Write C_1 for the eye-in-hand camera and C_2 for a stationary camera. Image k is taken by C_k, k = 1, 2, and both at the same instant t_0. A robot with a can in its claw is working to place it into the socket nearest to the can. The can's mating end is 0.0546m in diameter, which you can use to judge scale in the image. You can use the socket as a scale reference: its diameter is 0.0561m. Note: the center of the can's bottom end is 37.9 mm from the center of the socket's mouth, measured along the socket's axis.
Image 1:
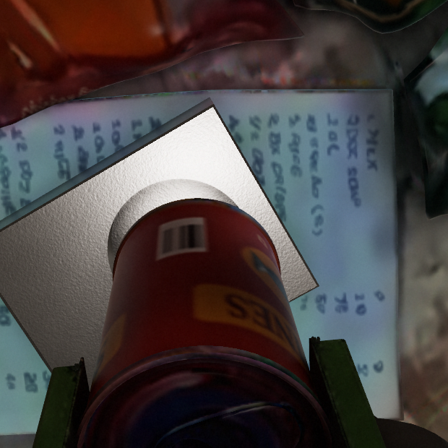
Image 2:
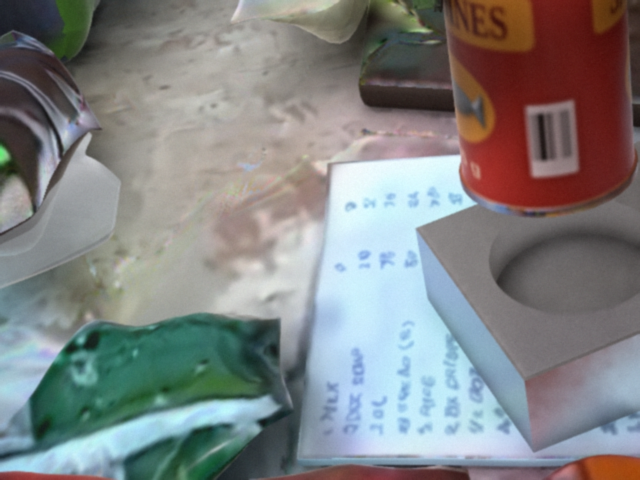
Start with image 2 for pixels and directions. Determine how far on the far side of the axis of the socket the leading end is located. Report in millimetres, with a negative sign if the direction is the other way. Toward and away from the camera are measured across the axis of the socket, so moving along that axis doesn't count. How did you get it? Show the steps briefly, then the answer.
Image 2: leading end at (548, 170), socket at (575, 253)
Image 1: leading end at (196, 274), socket at (179, 249)
Let g be the gap along the axis, d the offset away from image 2's camera, and s the offset to the right in image 2
s ≈ -5.8 mm
In image 2 it looks 26.2 mm out along the axis: 0.74 g + 0.67 d = 26.2
In image 1 it looks 8.1 mm out along the axis: 0.3 g + 0.95 d + 0.12 s = 8.1
Solving: g = 37.8 mm, d = -2.7 mm
=> -2.7
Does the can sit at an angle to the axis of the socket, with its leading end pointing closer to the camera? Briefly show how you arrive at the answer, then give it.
If it were straight, the can would be seen about 51° from end-on
It's seen about 59° from end-on
Its back end leans 59 - 51 = 8° farther from the camera, so its leading end points closer to the camera
=> yes
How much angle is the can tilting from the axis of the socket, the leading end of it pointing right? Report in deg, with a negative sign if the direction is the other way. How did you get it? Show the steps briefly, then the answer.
Leading end at (548, 170)
50 mm back along its center line: (536, 24)
If it were straight, that would be at (534, 37)
The difference has a component of 2.8 px right
At about 3.47 px/mm, that's 2.8 / 3.47 = 0.8 mm
Its back end leans asin(0.8 / 50) = 1° that way, so its leading end points left
=> -1
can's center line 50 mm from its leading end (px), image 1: (200, 365)
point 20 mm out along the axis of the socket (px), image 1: (179, 266)
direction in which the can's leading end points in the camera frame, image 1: [0.02, -0.32, 0.95]
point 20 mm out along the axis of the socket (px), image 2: (570, 206)
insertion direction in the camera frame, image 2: [0.17, 0.74, 0.65]
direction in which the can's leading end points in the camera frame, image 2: [0.14, 0.83, 0.54]
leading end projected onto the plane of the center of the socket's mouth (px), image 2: (557, 261)
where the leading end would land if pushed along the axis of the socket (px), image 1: (193, 241)
